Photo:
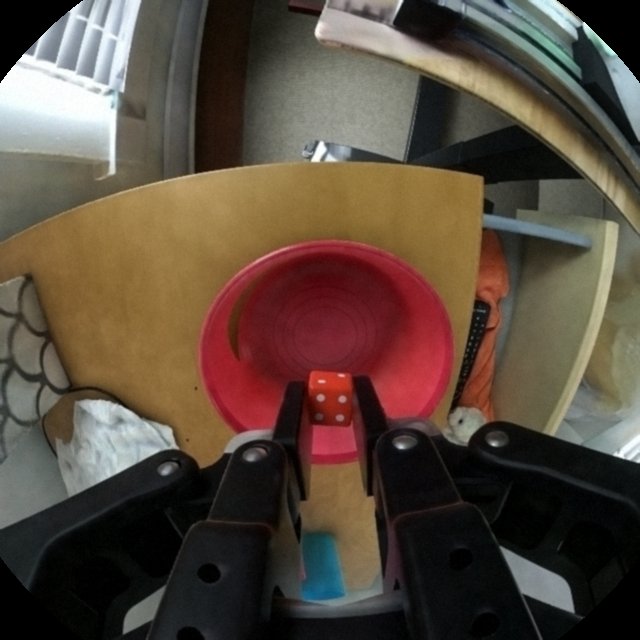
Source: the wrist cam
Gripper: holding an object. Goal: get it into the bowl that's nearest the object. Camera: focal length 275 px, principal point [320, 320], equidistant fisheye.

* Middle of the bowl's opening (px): [330, 380]
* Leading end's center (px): [329, 389]
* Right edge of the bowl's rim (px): [451, 363]
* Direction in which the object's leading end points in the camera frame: [0.01, -0.15, 0.99]
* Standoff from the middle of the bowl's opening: 18.0 mm
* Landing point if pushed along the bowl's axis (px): [327, 364]
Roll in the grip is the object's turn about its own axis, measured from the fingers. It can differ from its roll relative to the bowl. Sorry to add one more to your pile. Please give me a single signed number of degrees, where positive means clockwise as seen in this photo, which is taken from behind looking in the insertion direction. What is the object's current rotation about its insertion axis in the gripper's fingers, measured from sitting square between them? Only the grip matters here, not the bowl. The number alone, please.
10
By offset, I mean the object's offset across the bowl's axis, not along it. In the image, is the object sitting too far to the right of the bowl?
No
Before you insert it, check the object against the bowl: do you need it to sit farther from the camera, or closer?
Farther
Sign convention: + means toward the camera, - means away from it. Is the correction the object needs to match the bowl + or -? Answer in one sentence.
The correction is -.
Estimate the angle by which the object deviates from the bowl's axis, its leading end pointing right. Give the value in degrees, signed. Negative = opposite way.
1
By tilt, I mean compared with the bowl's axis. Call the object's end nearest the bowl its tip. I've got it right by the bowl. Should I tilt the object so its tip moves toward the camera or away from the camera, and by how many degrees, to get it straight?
Tip toward the camera, 13°
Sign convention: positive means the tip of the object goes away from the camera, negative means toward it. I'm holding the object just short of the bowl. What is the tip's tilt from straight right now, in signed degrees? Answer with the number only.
13
